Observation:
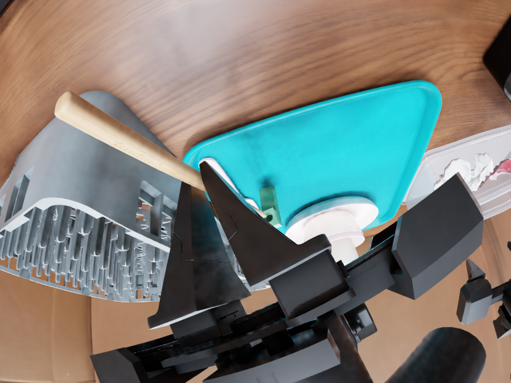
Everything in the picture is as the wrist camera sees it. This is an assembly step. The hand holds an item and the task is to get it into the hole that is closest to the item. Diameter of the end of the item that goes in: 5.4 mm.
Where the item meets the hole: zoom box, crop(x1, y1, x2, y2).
crop(210, 170, 310, 270)
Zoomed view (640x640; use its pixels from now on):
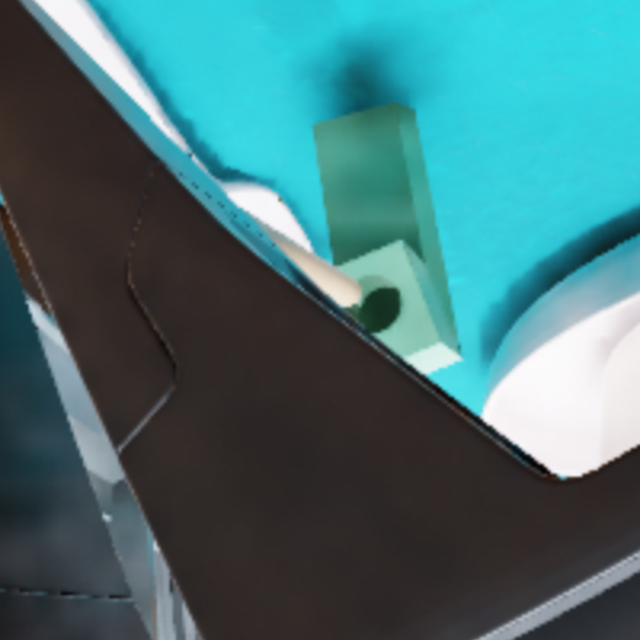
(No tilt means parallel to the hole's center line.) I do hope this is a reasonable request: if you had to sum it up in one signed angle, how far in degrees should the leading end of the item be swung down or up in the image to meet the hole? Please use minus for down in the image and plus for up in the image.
-2°
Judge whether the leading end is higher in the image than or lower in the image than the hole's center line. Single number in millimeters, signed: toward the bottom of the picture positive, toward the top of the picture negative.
-0.4
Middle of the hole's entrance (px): [372, 304]
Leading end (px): [348, 292]
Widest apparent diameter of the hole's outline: 60 px
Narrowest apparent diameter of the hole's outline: 58 px
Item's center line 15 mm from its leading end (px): [329, 282]
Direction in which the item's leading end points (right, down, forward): [0.25, 0.21, 0.95]
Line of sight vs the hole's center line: 14°
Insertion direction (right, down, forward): [0.24, 0.24, 0.94]
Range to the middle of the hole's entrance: 28.2 cm
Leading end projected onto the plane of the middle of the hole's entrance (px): [362, 302]
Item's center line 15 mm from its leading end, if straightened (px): [330, 279]
